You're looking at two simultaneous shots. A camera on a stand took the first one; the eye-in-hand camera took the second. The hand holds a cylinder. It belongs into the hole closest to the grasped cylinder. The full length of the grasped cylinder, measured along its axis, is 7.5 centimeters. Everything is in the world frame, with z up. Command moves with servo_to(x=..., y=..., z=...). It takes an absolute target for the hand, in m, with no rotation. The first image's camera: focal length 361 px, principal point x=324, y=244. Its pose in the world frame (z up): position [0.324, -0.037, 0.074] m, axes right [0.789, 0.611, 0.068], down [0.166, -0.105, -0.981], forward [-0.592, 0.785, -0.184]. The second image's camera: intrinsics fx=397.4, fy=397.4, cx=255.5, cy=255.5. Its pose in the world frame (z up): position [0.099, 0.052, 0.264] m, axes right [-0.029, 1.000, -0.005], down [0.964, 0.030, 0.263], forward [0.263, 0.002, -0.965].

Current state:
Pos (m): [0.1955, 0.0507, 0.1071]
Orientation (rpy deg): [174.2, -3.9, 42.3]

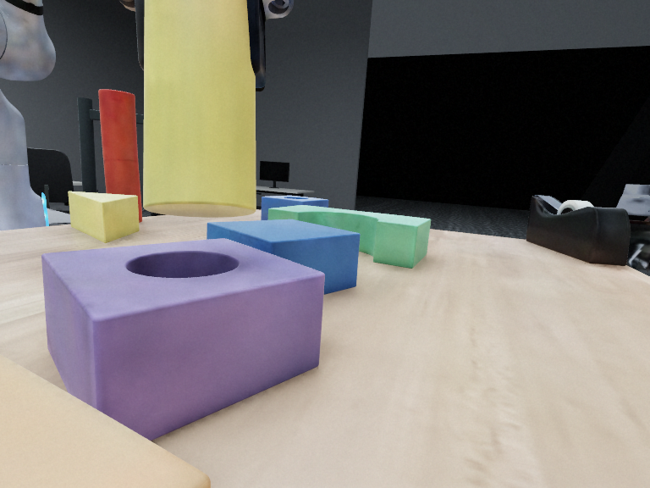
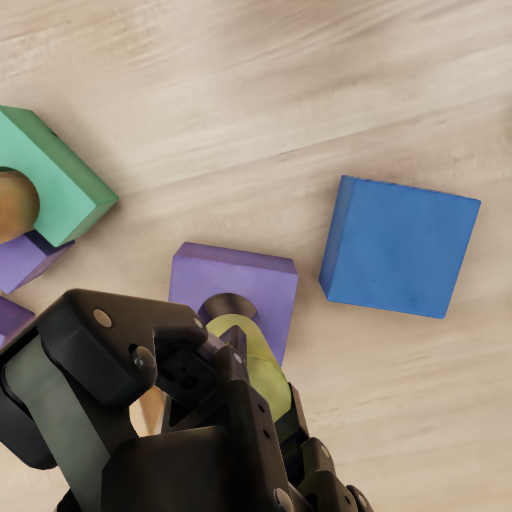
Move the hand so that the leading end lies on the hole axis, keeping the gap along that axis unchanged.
servo_to(x=0.1898, y=0.0474, z=0.1071)
